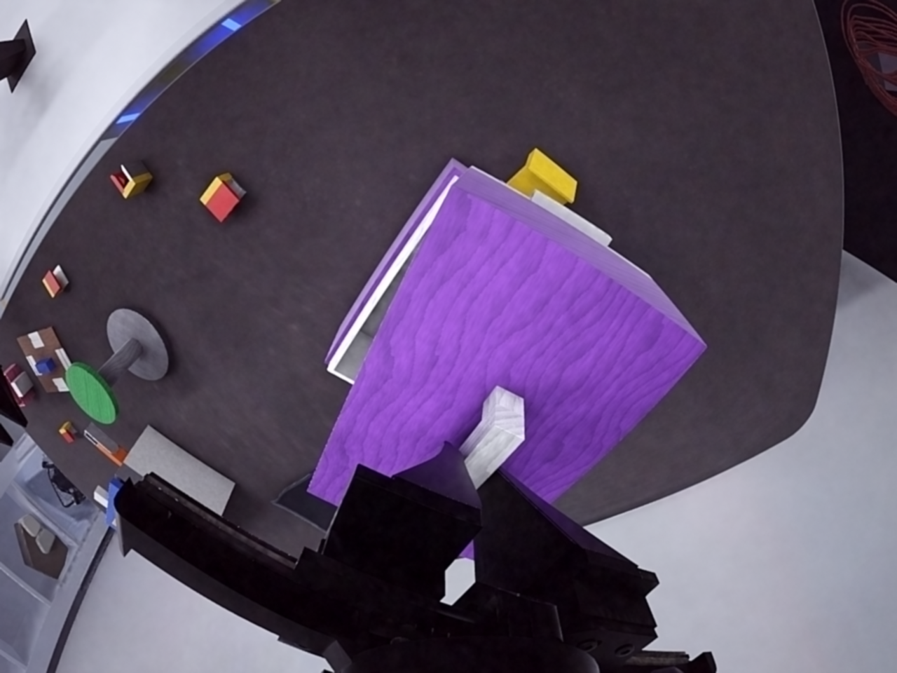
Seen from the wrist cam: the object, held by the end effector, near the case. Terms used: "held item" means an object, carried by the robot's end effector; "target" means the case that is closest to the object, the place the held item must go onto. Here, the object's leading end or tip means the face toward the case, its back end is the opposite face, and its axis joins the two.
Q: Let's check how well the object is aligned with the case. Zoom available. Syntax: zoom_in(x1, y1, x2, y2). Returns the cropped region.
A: zoom_in(220, 50, 680, 510)
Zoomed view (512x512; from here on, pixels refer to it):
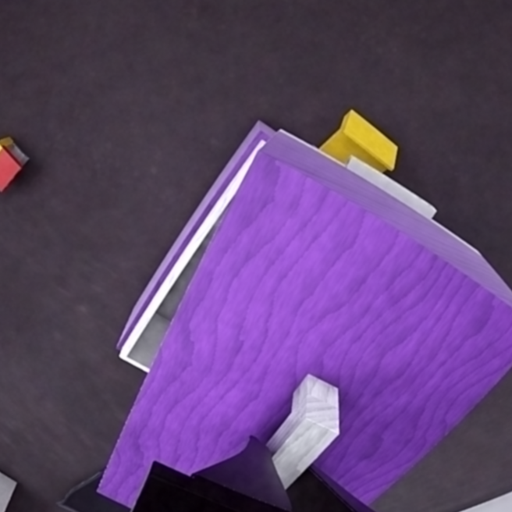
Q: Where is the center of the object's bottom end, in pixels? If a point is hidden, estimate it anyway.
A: [291, 335]
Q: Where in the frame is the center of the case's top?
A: [249, 305]
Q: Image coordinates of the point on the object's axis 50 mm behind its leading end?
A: [283, 397]
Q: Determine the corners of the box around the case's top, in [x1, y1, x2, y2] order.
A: [119, 143, 400, 420]
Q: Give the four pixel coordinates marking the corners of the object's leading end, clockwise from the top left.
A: [286, 118], [483, 242], [291, 474], [141, 404]
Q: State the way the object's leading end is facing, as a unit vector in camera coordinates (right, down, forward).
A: [0.14, -0.48, 0.86]
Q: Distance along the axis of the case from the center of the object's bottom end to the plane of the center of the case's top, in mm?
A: 44.0 mm
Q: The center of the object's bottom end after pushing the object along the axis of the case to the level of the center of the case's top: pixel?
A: [285, 294]
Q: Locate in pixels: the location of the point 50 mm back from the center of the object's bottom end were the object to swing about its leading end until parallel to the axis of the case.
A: [299, 401]
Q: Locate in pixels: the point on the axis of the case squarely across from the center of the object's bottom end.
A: [249, 347]
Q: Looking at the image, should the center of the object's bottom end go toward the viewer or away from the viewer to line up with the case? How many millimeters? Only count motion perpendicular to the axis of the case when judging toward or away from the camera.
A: Away, 5.7 mm
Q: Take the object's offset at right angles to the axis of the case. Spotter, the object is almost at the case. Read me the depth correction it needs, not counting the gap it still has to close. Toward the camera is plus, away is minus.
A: -5.7 mm
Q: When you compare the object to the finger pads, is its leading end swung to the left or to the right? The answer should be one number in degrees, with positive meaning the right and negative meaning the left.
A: 0
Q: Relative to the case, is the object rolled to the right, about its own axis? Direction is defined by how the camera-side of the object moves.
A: No
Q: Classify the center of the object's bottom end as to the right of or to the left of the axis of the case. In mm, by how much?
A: Right, 22.1 mm
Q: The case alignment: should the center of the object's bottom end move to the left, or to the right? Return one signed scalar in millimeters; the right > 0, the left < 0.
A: -22.1
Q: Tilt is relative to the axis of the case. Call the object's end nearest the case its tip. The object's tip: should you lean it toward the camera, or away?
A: toward
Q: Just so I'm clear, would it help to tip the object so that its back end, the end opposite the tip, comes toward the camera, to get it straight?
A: No
